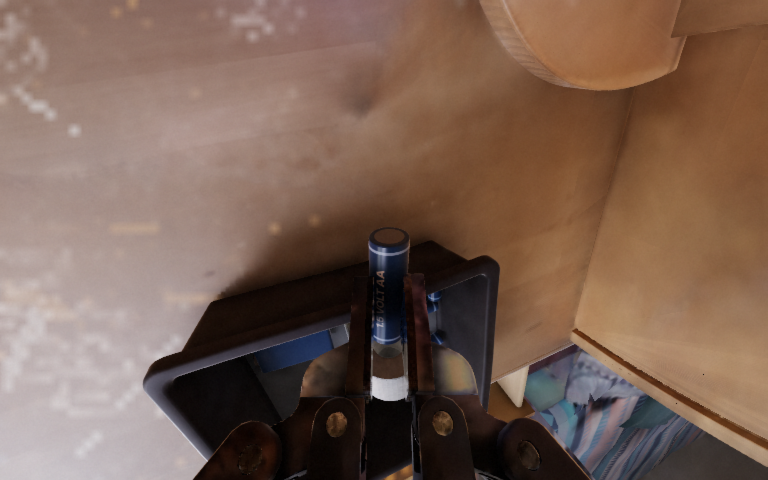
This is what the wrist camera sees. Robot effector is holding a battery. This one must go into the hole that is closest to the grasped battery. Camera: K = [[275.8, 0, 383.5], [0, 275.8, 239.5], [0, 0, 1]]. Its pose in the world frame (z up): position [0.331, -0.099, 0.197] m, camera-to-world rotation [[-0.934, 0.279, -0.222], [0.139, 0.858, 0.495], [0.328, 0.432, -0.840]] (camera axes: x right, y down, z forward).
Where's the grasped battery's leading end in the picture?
[386, 332]
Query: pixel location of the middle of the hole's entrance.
[388, 341]
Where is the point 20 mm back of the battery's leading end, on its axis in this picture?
[386, 297]
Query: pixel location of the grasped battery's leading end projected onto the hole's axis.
[387, 326]
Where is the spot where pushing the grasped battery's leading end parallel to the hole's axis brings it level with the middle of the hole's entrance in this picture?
[387, 347]
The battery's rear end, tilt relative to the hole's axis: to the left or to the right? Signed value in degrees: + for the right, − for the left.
4
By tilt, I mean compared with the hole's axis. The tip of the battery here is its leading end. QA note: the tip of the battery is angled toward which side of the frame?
Left
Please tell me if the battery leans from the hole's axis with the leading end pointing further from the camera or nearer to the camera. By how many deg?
13° nearer
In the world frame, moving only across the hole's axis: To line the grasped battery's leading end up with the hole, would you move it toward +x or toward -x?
-x
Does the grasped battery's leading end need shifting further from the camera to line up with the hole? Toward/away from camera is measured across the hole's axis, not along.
Yes
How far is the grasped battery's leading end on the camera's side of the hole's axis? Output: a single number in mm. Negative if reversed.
2.9
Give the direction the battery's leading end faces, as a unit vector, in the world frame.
[0.14, 0.99, -0.04]
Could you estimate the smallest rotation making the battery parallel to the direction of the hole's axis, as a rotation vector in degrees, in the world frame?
[-12, 2, 8]
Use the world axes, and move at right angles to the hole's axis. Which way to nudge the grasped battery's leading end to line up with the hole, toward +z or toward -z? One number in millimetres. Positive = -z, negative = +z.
2.5
